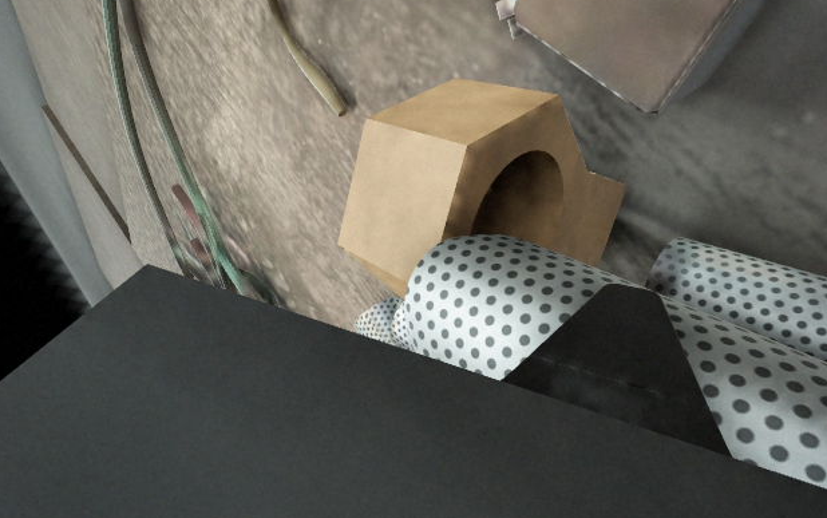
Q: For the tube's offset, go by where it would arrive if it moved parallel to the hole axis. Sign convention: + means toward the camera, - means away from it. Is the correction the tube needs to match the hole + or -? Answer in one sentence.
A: The correction is -.
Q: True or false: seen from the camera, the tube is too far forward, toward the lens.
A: True
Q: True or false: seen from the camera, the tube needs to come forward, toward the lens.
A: False
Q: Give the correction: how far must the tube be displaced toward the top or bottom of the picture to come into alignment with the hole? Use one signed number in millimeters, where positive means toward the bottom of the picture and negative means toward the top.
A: -29.9 mm
